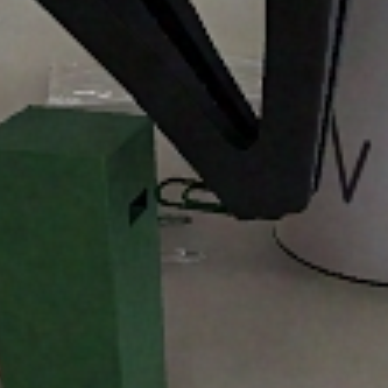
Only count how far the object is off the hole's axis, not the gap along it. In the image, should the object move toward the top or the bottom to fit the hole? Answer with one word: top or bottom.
bottom

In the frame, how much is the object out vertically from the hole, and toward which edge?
3.6 mm, toward the top edge

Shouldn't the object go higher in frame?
No
